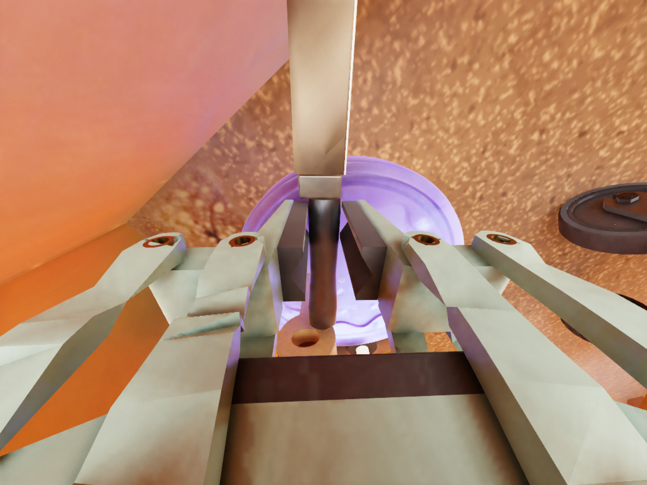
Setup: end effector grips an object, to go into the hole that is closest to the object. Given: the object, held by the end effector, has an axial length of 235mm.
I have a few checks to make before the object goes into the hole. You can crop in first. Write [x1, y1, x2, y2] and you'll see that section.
[270, 250, 410, 390]
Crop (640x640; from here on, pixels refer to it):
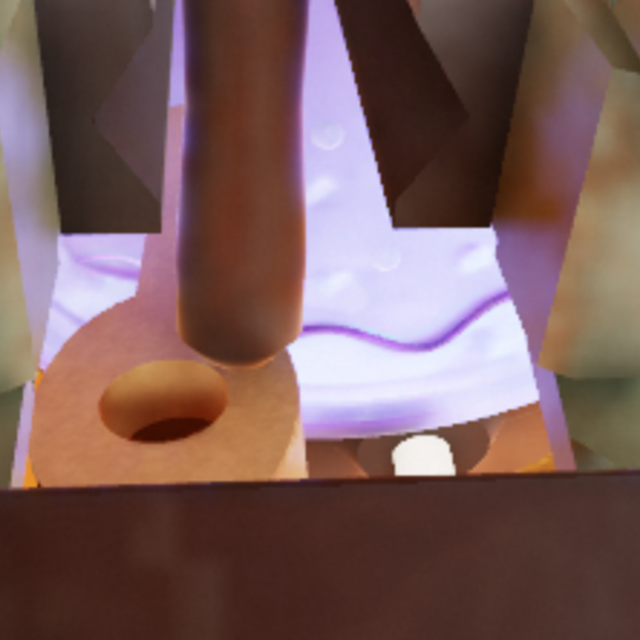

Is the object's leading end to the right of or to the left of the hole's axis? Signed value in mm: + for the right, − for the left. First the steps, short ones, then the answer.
Leading end at [239, 353], hole at [163, 399]
Gap along the axis ≈ 2.6 mm
Pushed straight in, it lands at [240, 364]
Its miss has a component of 82.0 px to the right
Scale that way ≈ 6.51 px/mm
Offset = 82.0 / 6.51 = 12.6 mm
Final answer: 12.6

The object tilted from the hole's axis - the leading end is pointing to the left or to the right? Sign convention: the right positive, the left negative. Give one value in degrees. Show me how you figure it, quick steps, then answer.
Leading end at [239, 353]
50 mm back along its center line: [244, 90]
If it were straight, that would be at [204, 105]
The difference has a component of 42.6 px to the right
At about 7.8 px/mm, that's 42.6 / 7.8 = 5.5 mm
Its tail end leans asin(5.5 / 50) = 6° that way, so its leading end points to the left
Final answer: -6

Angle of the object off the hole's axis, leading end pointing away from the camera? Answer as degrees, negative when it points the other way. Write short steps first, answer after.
If it were straight, the object would be seen about 35° from end-on
It's seen about 38° from end-on
Its tail end leans 38 - 35 = 3° further from the camera, so its leading end points nearer to the camera
Final answer: -3

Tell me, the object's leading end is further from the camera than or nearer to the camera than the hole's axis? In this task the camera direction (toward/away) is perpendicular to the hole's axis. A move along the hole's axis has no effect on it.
further

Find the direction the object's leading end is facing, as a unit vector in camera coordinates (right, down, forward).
[-0.02, 0.89, 0.46]

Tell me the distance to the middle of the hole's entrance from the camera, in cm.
14.9 cm
